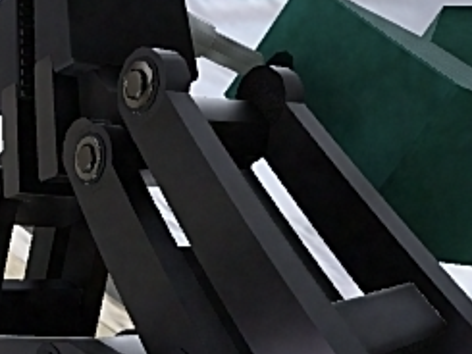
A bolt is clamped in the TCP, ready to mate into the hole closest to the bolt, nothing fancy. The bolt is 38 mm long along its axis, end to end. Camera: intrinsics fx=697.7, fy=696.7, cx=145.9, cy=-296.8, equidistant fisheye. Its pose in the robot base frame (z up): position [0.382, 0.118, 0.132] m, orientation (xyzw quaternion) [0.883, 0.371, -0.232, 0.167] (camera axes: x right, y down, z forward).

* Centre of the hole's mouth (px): (276, 73)
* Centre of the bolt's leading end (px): (253, 65)
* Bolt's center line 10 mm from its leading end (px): (202, 40)
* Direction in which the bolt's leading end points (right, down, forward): [0.81, 0.57, 0.18]
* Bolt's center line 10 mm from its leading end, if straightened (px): (202, 42)
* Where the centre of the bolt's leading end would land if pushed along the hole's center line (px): (267, 71)
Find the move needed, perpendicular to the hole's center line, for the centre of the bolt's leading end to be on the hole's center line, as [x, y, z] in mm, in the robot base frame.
[0.7, 2.1, 1.2]
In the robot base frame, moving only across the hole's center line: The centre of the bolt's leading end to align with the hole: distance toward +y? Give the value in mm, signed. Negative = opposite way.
2.1
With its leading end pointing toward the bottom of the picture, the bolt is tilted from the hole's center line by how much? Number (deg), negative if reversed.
1.0
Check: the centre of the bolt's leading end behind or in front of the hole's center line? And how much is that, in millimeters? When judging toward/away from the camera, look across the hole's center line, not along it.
Behind, 2.5 mm
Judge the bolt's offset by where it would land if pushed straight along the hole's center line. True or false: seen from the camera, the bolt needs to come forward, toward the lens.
True
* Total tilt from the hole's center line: 1.5 degrees
